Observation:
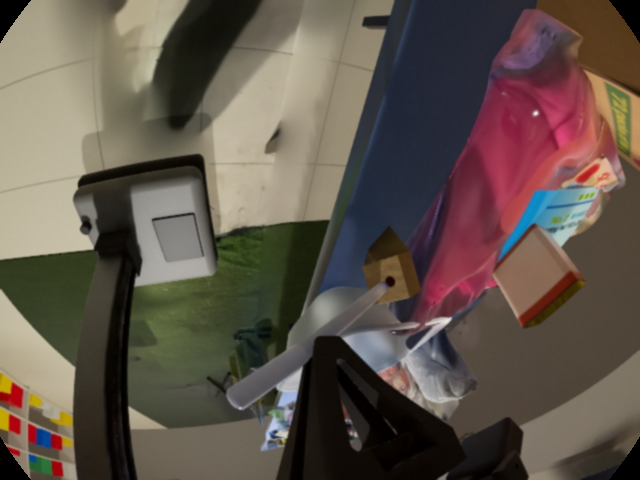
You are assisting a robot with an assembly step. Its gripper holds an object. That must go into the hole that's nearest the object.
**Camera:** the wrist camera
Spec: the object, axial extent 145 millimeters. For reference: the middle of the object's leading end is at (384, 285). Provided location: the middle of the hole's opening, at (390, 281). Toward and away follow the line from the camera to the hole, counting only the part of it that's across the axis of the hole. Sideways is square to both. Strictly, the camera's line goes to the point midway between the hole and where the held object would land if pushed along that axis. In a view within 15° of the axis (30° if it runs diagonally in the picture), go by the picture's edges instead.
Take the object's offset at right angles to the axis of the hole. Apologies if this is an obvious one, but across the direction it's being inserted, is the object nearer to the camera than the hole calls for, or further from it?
nearer
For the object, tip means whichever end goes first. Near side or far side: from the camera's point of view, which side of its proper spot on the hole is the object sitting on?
Near side
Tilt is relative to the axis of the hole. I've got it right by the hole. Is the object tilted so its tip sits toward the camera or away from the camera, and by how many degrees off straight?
Tip away from the camera, 4.7°
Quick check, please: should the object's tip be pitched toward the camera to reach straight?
Yes
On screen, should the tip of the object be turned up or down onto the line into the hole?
down
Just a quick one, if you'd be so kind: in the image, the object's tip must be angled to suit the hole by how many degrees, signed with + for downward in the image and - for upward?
+9.2°
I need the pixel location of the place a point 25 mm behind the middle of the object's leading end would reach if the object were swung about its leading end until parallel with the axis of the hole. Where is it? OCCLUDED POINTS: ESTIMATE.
(366, 292)
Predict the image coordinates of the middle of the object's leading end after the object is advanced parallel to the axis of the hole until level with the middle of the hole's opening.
(395, 280)
